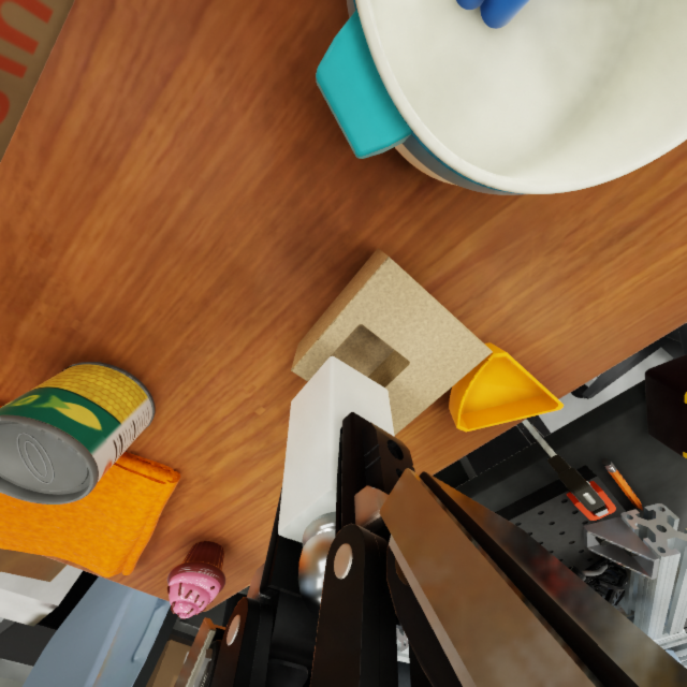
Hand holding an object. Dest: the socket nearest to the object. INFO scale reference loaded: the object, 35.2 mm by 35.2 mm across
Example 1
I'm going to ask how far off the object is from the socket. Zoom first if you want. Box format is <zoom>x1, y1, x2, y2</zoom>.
<zoom>220, 230, 500, 510</zoom>
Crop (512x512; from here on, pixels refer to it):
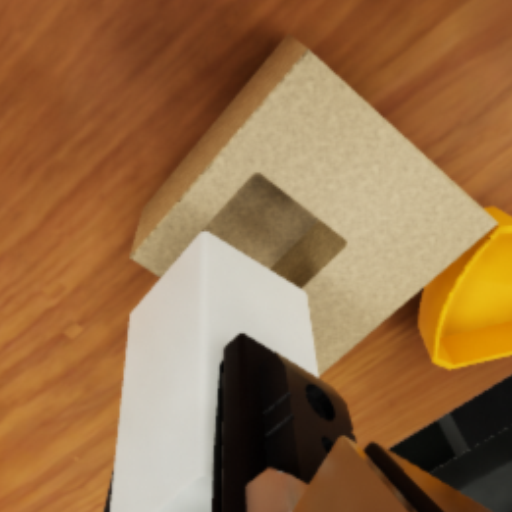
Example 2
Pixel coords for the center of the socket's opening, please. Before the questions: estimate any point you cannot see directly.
(262, 251)
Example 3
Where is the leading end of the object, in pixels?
(217, 302)
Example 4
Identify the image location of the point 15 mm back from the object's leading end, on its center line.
(218, 343)
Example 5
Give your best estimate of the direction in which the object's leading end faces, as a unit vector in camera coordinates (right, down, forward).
[-0.03, -0.50, 0.87]
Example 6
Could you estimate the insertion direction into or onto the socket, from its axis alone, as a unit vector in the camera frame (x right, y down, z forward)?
[-0.03, -0.43, 0.90]
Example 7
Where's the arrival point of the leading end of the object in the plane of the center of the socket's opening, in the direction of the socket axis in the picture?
(216, 266)
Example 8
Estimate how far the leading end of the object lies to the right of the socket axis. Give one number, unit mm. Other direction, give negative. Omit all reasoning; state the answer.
-14.2
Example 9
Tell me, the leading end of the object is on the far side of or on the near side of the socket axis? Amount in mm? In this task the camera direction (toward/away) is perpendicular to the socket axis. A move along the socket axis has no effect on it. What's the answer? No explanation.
3.8 mm to the far side
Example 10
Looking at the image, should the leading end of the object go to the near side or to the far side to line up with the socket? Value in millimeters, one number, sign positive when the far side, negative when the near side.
-3.8
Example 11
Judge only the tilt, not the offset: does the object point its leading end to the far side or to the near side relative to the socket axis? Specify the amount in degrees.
4.2° to the near side
